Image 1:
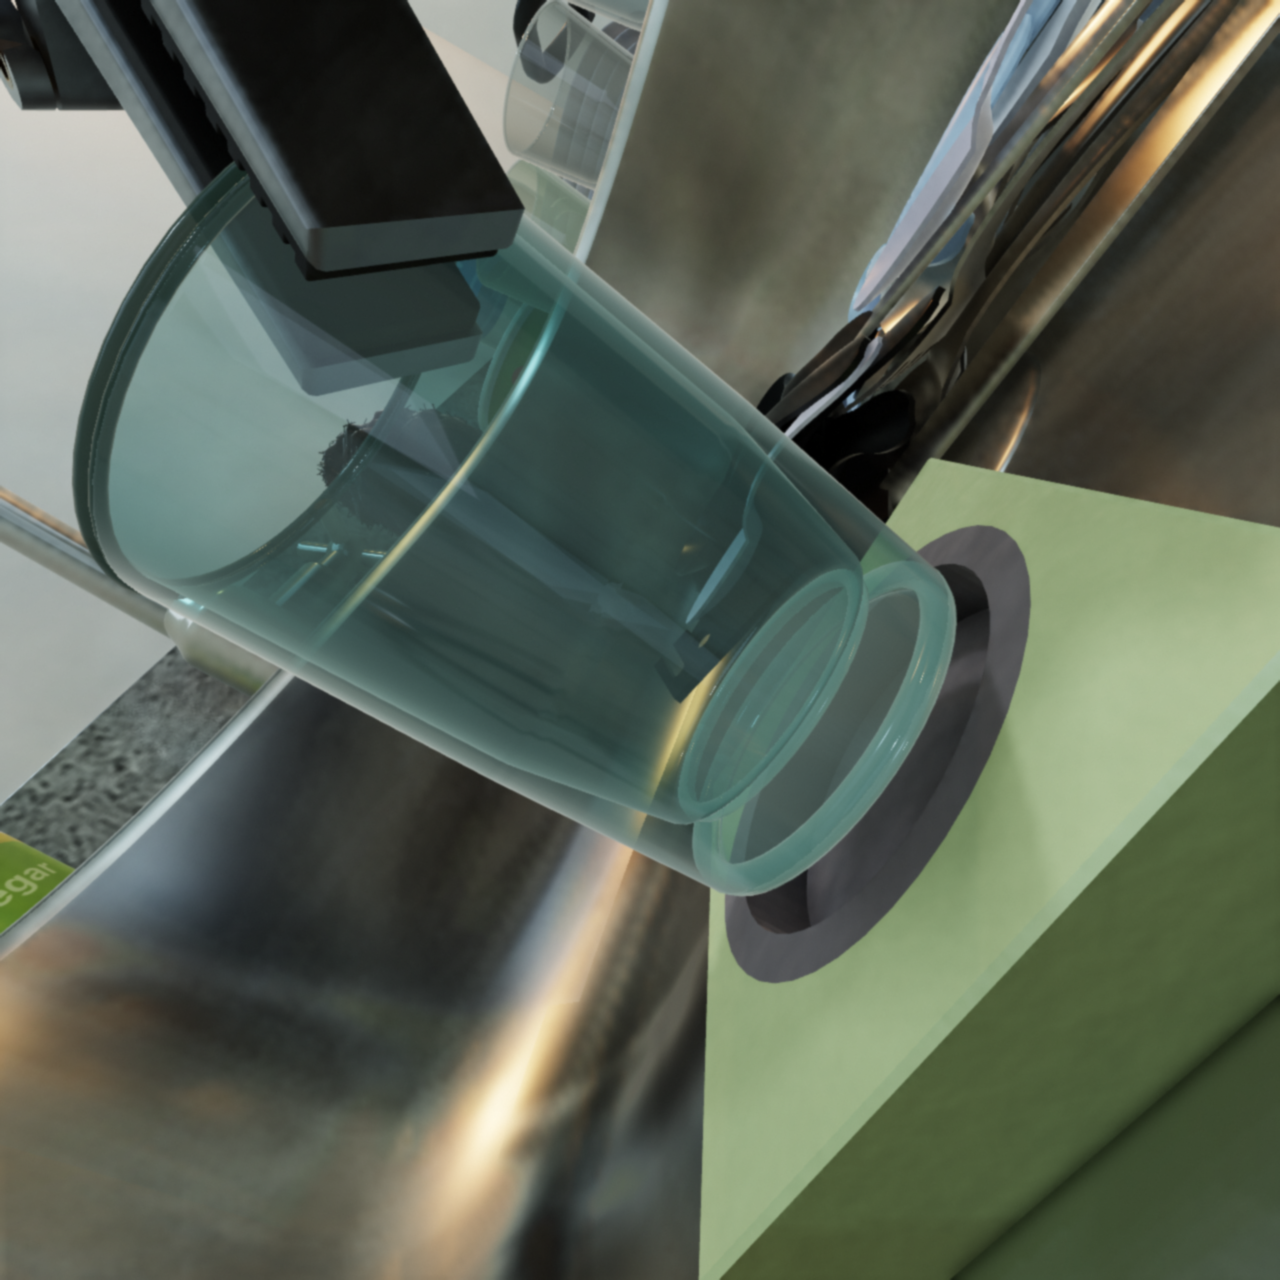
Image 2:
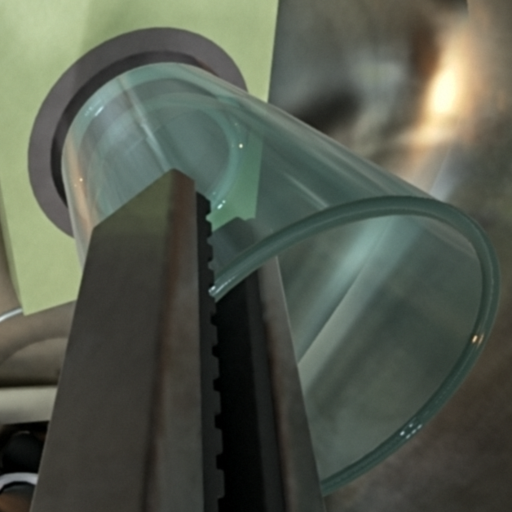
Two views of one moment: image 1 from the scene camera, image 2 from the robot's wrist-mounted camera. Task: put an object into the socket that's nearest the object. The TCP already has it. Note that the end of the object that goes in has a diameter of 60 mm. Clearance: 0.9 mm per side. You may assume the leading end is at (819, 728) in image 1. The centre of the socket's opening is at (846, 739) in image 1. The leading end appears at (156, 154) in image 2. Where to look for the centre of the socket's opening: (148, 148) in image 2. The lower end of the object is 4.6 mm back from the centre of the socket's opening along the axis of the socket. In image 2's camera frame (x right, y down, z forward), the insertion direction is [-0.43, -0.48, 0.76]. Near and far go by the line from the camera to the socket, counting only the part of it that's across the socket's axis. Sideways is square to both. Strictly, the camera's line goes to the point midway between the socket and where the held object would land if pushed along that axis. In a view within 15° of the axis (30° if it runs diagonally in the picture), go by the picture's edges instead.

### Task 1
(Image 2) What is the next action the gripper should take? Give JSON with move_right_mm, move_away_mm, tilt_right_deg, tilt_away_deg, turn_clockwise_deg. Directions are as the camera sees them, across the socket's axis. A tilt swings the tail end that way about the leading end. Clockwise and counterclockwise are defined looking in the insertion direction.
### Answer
{"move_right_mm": -0.5, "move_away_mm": -0.3, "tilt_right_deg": 3, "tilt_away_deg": 5, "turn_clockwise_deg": 0}
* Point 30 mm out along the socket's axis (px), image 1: (678, 646)
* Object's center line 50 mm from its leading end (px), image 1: (549, 546)
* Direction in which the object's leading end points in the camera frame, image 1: [0.83, 0.55, 0.11]
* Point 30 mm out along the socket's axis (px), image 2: (193, 196)
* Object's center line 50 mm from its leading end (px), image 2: (225, 246)
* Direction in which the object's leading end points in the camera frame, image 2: [-0.34, -0.47, 0.81]
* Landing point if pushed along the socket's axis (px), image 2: (149, 147)
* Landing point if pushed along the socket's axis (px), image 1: (844, 741)
